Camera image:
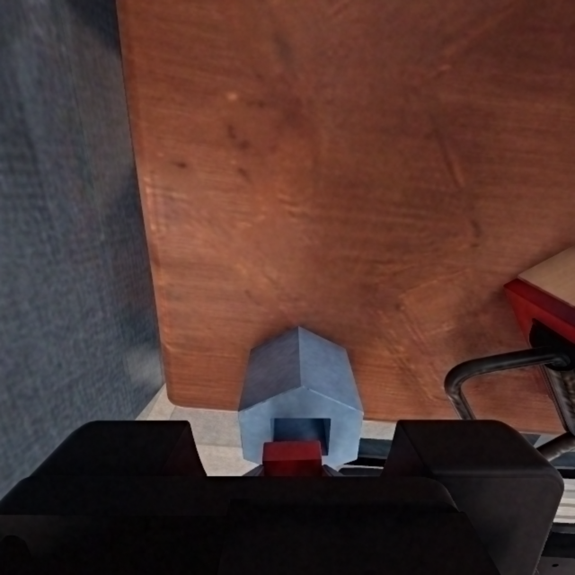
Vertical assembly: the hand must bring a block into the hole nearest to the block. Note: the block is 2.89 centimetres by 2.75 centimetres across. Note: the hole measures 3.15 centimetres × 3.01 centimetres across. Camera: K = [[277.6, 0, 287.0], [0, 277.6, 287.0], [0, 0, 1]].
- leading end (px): (293, 457)
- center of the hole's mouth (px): (300, 437)
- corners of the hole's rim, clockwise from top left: (269, 418), (331, 418), (328, 455), (272, 455)
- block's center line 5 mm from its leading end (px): (293, 467)
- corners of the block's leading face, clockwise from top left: (263, 441), (319, 439), (320, 473), (268, 474)
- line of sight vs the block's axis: 57°
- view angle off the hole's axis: 54°
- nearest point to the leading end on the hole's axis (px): (300, 448)
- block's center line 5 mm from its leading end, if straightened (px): (293, 467)
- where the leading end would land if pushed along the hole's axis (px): (293, 447)
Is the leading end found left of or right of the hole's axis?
left
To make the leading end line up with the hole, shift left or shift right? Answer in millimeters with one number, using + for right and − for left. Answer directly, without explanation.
4.1
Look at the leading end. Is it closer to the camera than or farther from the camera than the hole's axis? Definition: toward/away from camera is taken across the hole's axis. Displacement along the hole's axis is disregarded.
farther
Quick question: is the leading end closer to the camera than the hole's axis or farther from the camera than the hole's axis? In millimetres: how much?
farther, 7.9 mm
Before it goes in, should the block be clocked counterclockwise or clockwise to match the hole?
clockwise
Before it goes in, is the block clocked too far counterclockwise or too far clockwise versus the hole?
counterclockwise
